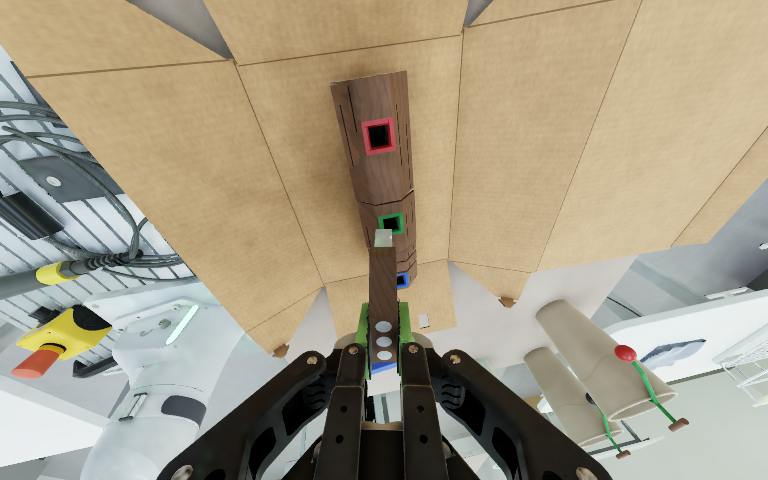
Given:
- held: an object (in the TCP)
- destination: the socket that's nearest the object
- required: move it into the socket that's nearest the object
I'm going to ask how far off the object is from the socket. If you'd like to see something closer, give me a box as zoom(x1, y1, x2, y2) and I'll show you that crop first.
zoom(330, 180, 430, 280)
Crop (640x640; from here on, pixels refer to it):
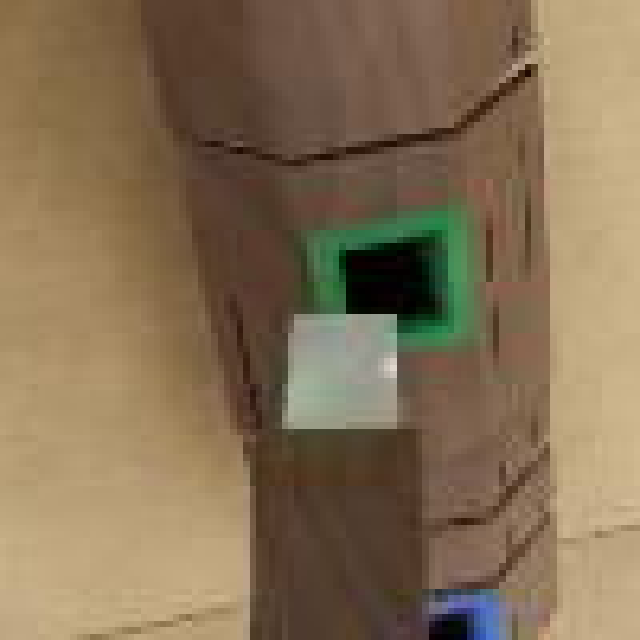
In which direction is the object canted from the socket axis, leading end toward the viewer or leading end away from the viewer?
away
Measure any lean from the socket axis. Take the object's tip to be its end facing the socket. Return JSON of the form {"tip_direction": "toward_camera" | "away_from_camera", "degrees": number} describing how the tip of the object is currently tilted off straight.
{"tip_direction": "away_from_camera", "degrees": 9}
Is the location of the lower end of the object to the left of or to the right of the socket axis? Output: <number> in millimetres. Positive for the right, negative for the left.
-8.3
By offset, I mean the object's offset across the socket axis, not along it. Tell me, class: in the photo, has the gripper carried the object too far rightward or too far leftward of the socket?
It has carried it too far leftward.
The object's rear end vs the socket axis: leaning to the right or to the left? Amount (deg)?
8° left
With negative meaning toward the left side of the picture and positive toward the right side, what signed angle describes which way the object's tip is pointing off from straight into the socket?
+8°
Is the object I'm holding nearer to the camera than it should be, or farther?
It's nearer than it should be.
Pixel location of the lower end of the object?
(344, 345)
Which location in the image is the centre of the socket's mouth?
(393, 288)
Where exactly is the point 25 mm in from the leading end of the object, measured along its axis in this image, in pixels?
(342, 454)
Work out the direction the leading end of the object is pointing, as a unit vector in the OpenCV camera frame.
[0.01, -0.49, 0.87]
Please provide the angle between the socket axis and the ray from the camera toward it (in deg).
34
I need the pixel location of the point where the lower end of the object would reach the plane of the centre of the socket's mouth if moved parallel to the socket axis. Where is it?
(324, 279)
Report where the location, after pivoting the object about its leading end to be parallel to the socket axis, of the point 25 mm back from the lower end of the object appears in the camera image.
(381, 472)
